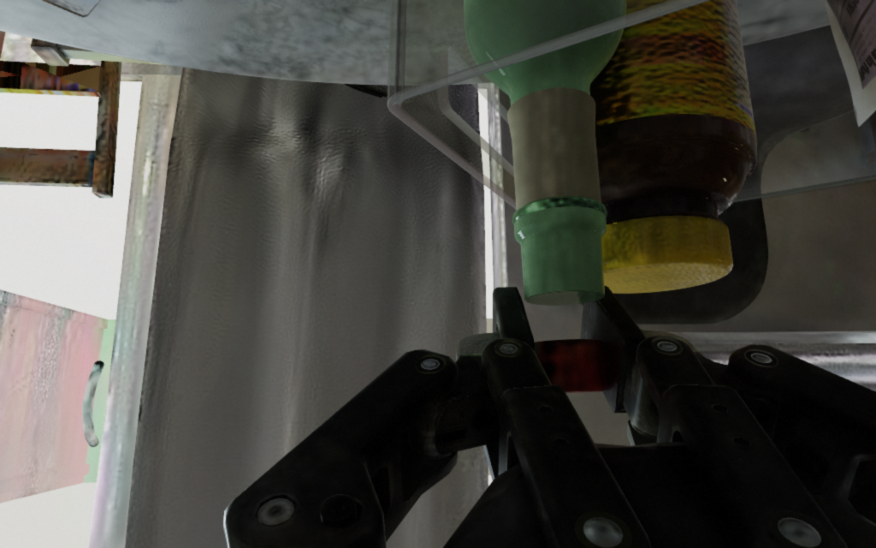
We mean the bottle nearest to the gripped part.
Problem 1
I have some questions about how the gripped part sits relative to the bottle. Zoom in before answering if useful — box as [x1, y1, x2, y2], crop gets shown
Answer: [480, 240, 630, 390]
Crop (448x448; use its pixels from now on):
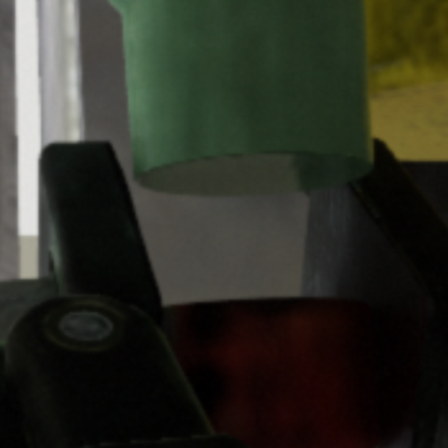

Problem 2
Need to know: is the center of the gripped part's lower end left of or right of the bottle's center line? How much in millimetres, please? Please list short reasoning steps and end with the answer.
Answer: Leading end at [238, 311], bottle at [252, 176]
Gap along the axis ≈ 11.9 mm
Pushed straight on, it lands at [230, 187]
Its miss has a component of 22.3 px left
Scale that way ≈ 10.92 px/mm
Offset = 22.3 / 10.92 = 2.0 mm
Final answer: Left, 2.0 mm

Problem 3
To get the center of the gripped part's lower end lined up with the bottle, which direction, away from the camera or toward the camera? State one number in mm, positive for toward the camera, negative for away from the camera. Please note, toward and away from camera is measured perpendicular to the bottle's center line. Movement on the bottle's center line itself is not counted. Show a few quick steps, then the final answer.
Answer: Leading end at [238, 311], bottle at [252, 176]
Gap along the axis ≈ 11.9 mm
Pushed straight on, it lands at [230, 187]
Its miss has a component of 9.1 px away from the camera
Scale that way ≈ 1.87 px/mm
Offset = 9.1 / 1.87 = 4.9 mm
Final answer: 4.9

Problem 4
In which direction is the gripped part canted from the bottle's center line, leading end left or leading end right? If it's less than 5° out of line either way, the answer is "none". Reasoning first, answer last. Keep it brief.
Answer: Leading end at [238, 311]
10 mm back along its center line: [247, 420]
If it were straight, that would be at [245, 420]
The difference has a component of 2.2 px right
At about 11.1 px/mm, that's 2.2 / 11.1 = 0.2 mm
Its back end leans asin(0.2 / 10) = 1° that way, so its leading end points left
Final answer: none

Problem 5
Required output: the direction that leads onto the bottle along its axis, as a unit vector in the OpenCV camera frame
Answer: [-0.01, -0.97, 0.23]

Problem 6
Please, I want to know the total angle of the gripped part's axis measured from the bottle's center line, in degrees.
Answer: 1°
